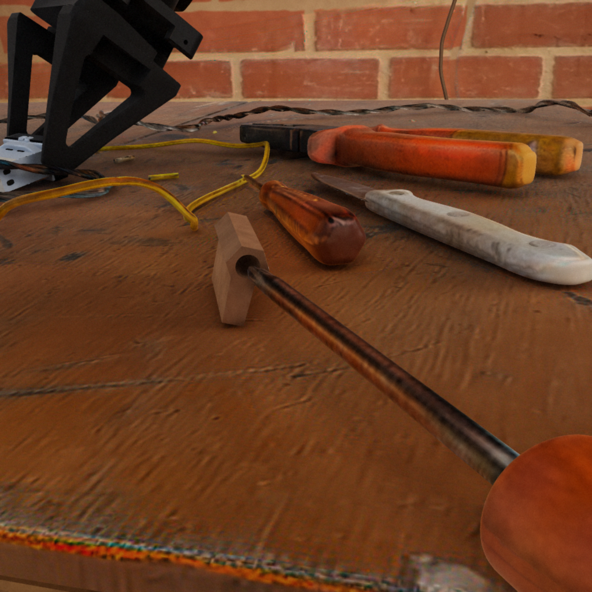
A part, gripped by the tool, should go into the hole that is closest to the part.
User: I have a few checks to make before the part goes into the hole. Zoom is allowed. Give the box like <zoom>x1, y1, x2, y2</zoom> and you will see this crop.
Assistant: <zoom>210, 230, 310, 330</zoom>
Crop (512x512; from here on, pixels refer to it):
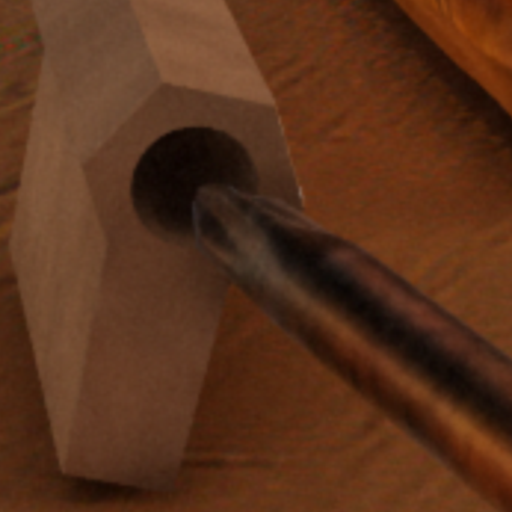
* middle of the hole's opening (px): (195, 187)
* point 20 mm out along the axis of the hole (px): (249, 324)
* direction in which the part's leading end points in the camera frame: [-0.40, -0.30, 0.87]
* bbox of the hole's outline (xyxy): [130, 126, 259, 248]
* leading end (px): (203, 196)
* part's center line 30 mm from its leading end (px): (440, 381)
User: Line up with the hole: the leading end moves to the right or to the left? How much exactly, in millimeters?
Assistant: 0 mm
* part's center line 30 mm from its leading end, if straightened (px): (292, 417)
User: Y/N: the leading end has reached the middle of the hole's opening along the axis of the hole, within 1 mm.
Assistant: yes
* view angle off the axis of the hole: 20°
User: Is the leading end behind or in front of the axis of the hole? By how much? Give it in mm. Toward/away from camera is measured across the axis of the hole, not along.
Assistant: 0 mm
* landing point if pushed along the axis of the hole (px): (201, 190)
